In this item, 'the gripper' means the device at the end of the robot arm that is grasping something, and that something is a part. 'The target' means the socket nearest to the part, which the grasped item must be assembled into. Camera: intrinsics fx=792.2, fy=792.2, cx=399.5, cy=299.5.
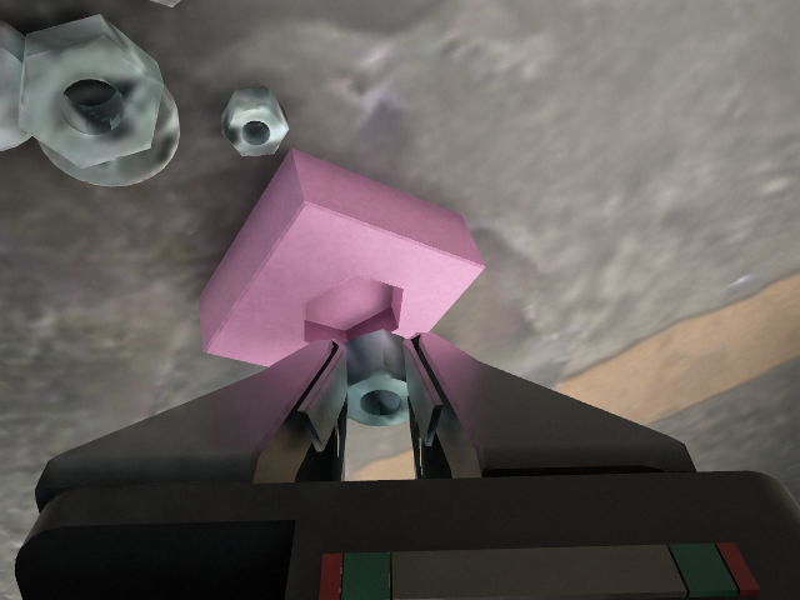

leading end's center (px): x=379, y=357
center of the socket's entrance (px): x=353, y=315
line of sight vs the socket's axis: 48 deg
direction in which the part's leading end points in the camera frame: [-0.04, -0.72, 0.70]
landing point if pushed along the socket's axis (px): x=367, y=314

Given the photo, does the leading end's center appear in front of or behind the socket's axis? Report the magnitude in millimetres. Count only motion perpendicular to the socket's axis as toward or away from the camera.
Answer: behind, 1 mm

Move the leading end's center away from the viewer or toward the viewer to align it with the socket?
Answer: toward

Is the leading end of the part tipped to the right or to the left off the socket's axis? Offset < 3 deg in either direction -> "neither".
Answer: right

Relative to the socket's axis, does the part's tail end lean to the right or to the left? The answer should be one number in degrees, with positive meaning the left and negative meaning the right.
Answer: 11

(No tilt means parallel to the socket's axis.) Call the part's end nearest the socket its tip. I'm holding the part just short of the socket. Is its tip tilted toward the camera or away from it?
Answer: Away from the camera.

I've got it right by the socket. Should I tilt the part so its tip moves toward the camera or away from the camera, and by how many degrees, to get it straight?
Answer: Tip toward the camera, 2°

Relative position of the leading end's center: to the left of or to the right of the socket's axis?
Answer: right

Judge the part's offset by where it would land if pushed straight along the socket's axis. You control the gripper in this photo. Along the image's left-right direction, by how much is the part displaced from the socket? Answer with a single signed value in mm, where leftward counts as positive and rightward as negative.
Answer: -3 mm
